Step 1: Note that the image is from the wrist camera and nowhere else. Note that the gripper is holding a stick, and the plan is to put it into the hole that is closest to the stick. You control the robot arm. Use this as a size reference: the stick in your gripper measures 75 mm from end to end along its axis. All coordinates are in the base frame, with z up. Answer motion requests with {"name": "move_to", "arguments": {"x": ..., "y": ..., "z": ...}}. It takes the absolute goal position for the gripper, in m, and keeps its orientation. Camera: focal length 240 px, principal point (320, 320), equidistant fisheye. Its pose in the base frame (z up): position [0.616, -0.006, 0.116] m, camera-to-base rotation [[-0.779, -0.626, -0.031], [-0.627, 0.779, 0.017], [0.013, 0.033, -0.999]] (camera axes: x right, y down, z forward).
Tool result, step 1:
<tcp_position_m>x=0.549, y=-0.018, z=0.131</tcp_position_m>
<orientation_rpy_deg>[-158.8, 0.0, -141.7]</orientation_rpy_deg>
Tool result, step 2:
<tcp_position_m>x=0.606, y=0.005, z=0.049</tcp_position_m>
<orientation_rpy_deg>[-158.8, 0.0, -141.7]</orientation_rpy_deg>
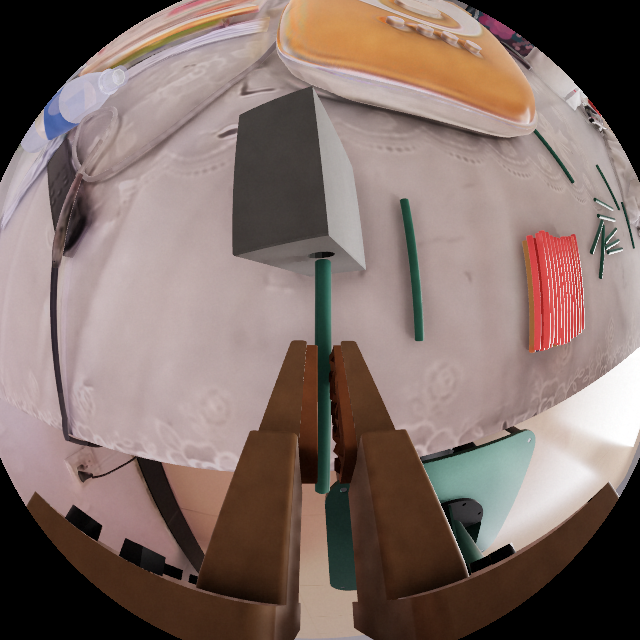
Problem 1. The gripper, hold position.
{"name": "move_to", "arguments": {"x": 0.606, "y": 0.005, "z": 0.049}}

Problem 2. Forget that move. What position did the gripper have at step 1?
x=0.549, y=-0.018, z=0.131
